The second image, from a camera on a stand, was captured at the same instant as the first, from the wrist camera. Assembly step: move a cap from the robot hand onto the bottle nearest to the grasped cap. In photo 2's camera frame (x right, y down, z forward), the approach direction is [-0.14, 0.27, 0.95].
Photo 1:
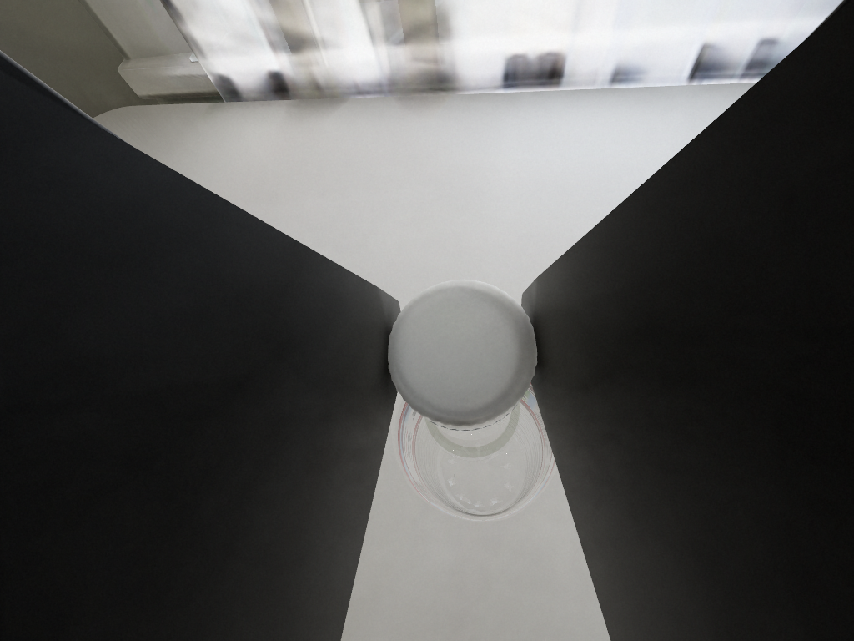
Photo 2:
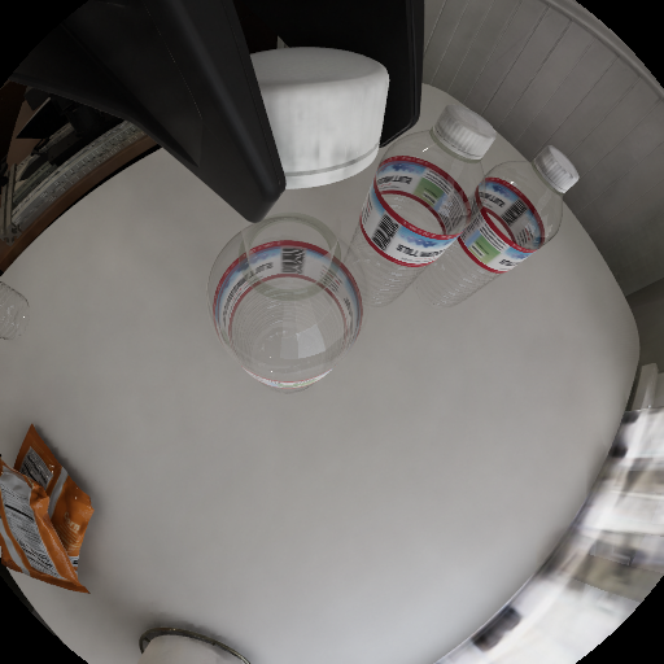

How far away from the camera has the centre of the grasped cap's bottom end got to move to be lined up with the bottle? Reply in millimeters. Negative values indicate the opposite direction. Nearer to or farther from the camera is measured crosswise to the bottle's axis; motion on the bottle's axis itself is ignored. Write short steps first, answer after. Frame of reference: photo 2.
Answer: Photo 2: lower end at (296, 139), bottle at (289, 251)
Photo 1: lower end at (463, 363), bottle at (470, 406)
Let g be the gap along the axis, d the offset away from photo 2's camera, and s the offset to the right in photo 2
s ≈ 0.2 mm
In photo 2 it looks 20.4 mm out along the axis: 0.53 g + 0.85 d = 20.4
In photo 1 it looks 9.3 mm out along the axis: 0.24 g - 0.64 d + 0.73 s = 9.3
Solving: g = 38.4 mm, d = 0.1 mm
Answer: -0.1
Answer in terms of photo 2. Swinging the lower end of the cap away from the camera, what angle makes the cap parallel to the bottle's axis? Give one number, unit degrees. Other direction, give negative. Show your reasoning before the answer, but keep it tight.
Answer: If it were straight, the cap would be seen about 54° from end-on
It's seen about 60° from end-on
Its upper end leans 60 - 54 = 6° away from the camera, so its lower end points towards the camera
Answer: +6
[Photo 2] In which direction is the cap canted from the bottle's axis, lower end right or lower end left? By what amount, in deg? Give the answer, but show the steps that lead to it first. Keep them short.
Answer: Lower end at (296, 139)
10 mm back along its center line: (293, 89)
If it were straight, that would be at (300, 91)
The difference has a component of 7.0 px left
At about 6.6 px/mm, that's 7.0 / 6.6 = 1.1 mm
Its upper end leans asin(1.1 / 10) = 6° that way, so its lower end points right
Answer: 6° right
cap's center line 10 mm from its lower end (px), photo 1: (461, 352)
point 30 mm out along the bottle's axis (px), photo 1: (466, 375)
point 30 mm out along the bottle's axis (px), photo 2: (293, 173)
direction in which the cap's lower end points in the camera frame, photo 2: [-0.03, 0.36, 0.93]
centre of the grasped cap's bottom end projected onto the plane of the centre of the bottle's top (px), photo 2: (290, 250)
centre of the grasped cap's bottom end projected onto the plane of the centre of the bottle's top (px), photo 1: (469, 406)
